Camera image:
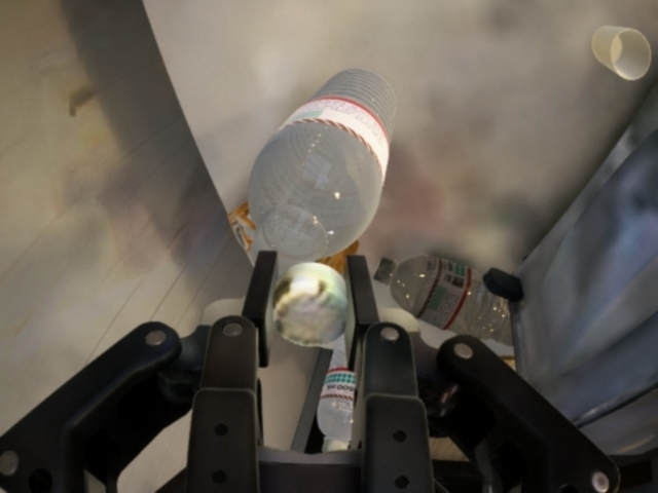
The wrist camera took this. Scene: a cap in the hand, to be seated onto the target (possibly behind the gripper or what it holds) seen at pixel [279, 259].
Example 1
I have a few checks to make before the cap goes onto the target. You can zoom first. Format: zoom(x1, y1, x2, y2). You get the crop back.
zoom(230, 140, 460, 370)
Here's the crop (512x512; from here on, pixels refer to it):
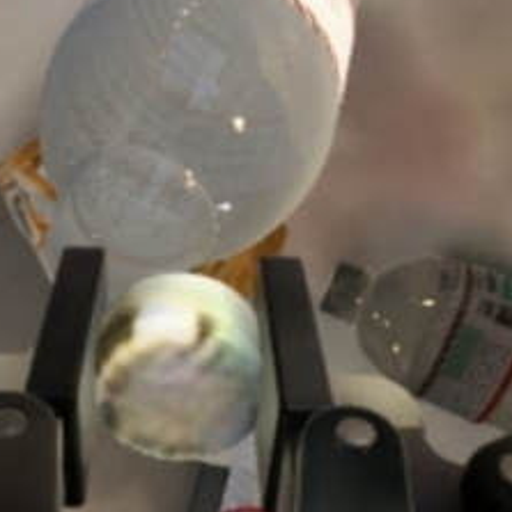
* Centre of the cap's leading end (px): [180, 347]
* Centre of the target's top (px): [109, 267]
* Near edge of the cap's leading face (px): [207, 277]
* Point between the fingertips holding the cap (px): [182, 298]
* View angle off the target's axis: 50°
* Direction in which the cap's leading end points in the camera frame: [-0.03, -0.40, 0.91]
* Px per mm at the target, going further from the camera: 3.9
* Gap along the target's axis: 7.7 mm
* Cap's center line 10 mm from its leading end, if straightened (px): [163, 395]
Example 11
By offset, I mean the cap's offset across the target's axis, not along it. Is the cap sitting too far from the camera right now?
Yes
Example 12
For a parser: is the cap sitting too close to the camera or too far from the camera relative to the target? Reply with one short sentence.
It is too far from the camera.
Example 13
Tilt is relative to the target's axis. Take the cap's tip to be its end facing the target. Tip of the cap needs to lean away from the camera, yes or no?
No
